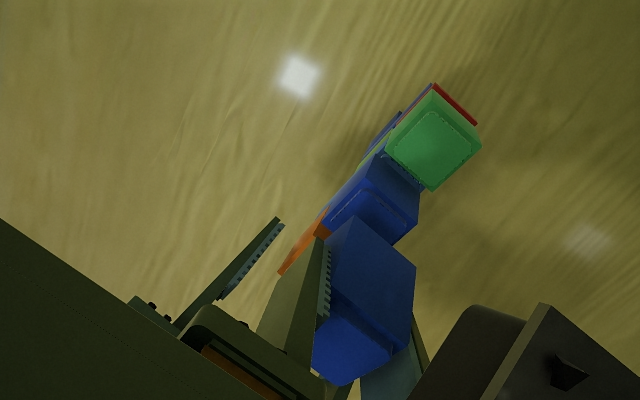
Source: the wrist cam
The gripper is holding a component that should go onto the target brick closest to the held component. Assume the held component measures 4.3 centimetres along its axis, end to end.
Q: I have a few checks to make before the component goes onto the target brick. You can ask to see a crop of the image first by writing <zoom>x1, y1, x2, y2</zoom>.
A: <zoom>190, 130, 440, 380</zoom>
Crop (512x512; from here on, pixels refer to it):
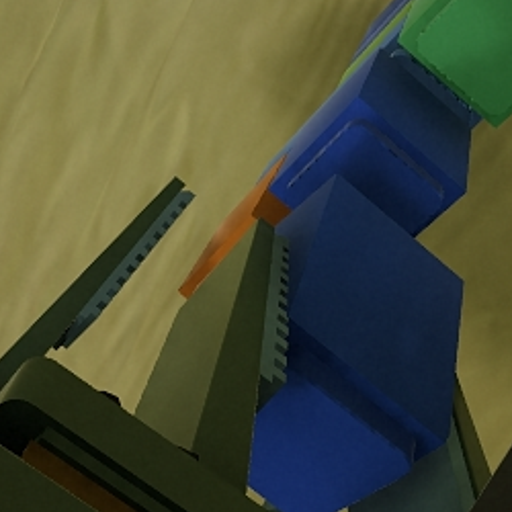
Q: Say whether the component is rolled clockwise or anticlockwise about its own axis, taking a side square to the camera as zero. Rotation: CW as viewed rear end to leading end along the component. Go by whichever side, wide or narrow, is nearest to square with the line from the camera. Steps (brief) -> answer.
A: Across its leading end, its midline runs from (282, 219) to (405, 321)
Square to the camera, that would run from (265, 247) to (426, 295)
So it's rolled about 30° clockwise
So: clockwise
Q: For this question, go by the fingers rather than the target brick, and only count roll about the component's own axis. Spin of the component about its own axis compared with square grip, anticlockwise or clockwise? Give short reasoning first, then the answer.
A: Across its leading end, its midline runs from (282, 219) to (405, 321)
Square in the fingers, that would run from (280, 221) to (407, 319)
So it's rolled about 2° clockwise
So: clockwise
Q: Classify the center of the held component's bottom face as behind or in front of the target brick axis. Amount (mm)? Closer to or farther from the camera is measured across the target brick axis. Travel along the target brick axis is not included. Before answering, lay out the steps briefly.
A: Leading end at (344, 271), target brick at (360, 200)
Gap along the axis ≈ 27.5 mm
Pushed straight on, it lands at (365, 208)
Its miss has a component of 6.3 px away from the viewer
Scale that way ≈ 4.02 px/mm
Offset = 6.3 / 4.02 = 1.6 mm
So: behind, 1.6 mm
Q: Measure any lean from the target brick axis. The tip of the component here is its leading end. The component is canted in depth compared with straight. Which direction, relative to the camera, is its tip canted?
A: Toward the camera
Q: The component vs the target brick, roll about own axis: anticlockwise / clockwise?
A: clockwise
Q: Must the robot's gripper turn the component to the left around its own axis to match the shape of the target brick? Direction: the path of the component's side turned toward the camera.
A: yes
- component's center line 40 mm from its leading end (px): (299, 434)
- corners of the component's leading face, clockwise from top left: (232, 262), (337, 171), (465, 280), (351, 358)
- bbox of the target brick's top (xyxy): [276, 118, 449, 275]
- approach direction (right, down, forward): [0.25, -0.38, 0.89]
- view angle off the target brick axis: 27 degrees
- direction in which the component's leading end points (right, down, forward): [0.25, -0.51, 0.83]
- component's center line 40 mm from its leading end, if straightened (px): (301, 406)
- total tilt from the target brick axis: 8 degrees
